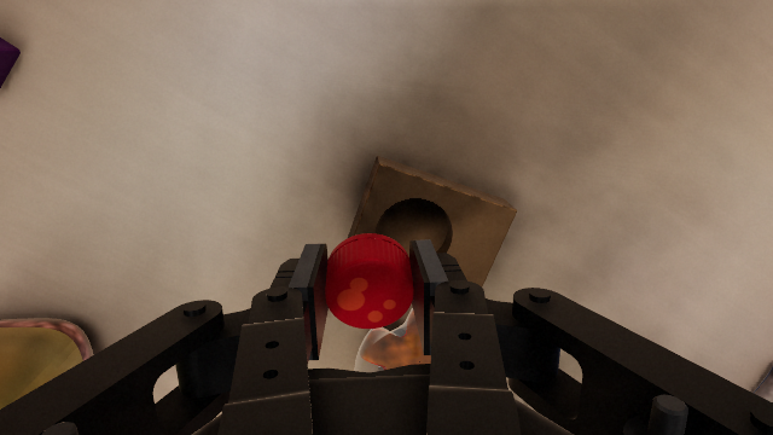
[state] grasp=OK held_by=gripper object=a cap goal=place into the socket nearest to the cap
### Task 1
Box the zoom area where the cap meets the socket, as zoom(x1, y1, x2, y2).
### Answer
zoom(200, 90, 470, 360)
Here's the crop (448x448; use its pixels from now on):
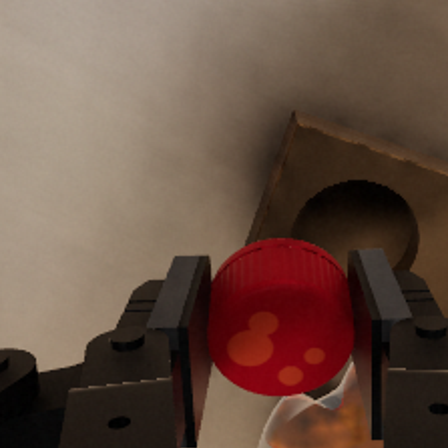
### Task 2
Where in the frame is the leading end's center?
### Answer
x=280, y=296
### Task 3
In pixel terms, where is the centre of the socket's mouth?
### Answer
x=355, y=242
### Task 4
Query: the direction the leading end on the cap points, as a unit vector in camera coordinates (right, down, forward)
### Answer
[-0.06, -0.49, 0.87]
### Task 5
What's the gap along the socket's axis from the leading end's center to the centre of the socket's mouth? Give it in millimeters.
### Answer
30.2 mm
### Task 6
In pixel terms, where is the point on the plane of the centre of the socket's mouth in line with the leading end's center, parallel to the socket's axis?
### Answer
x=274, y=245
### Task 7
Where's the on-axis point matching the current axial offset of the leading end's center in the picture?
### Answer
x=374, y=292
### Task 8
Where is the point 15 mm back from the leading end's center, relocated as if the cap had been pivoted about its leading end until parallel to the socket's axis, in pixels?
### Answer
x=283, y=329
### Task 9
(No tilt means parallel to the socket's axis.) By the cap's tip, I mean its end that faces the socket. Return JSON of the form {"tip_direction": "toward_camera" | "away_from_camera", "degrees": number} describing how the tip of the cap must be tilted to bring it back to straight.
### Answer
{"tip_direction": "away_from_camera", "degrees": 10}
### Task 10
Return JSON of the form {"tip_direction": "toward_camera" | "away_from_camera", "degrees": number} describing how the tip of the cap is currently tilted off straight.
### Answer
{"tip_direction": "toward_camera", "degrees": 10}
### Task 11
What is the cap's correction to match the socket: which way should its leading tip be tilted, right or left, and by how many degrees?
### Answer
Left, 3 degrees
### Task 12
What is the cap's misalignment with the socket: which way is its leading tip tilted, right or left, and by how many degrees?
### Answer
Right, 3 degrees
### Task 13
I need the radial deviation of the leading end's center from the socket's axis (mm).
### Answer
20.0 mm
